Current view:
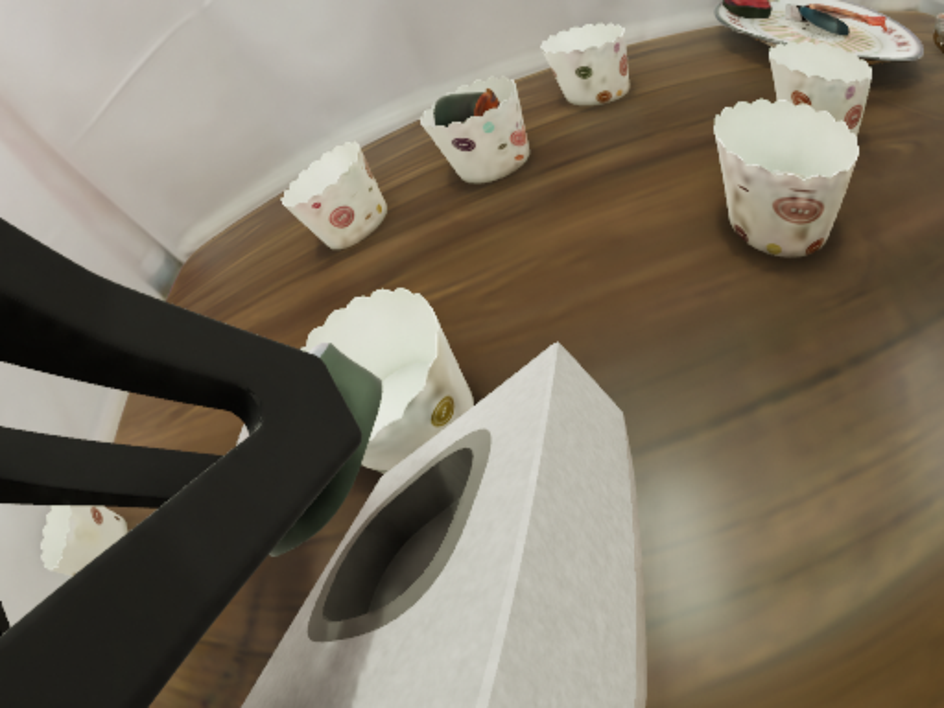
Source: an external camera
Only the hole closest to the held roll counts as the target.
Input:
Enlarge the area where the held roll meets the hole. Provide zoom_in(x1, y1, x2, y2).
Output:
zoom_in(180, 300, 560, 680)
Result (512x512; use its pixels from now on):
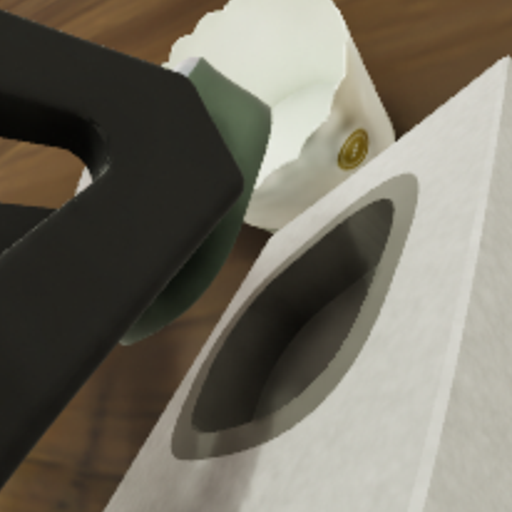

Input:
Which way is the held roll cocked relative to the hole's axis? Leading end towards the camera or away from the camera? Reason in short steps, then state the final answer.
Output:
If it were straight, the held roll would be seen about 85° from end-on
It's seen about 76° from end-on
Its rear end leans 85 - 76 = 9° towards the camera, so its leading end points away from the camera
So: away
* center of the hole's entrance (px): x=288, y=316
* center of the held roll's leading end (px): x=195, y=228
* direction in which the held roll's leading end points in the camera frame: [0.72, 0.59, 0.36]
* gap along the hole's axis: 16.7 mm
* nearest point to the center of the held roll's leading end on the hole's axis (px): x=192, y=233
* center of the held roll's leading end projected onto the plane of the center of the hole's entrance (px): x=290, y=310
